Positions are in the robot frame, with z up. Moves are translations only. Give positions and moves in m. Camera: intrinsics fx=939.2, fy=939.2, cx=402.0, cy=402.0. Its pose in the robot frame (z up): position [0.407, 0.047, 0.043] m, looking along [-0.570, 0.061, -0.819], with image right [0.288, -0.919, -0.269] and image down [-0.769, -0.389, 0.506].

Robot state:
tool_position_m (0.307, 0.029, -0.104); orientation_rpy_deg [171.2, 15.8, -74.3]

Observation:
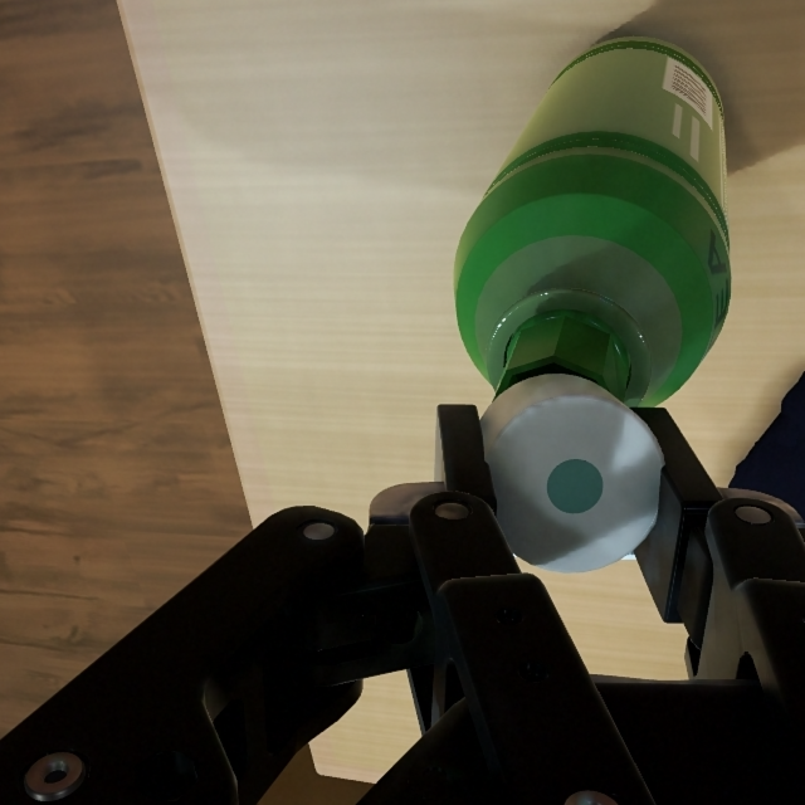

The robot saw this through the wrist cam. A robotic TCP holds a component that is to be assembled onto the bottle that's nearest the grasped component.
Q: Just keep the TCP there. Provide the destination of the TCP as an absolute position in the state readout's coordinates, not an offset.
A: (0.307, 0.029, -0.104)
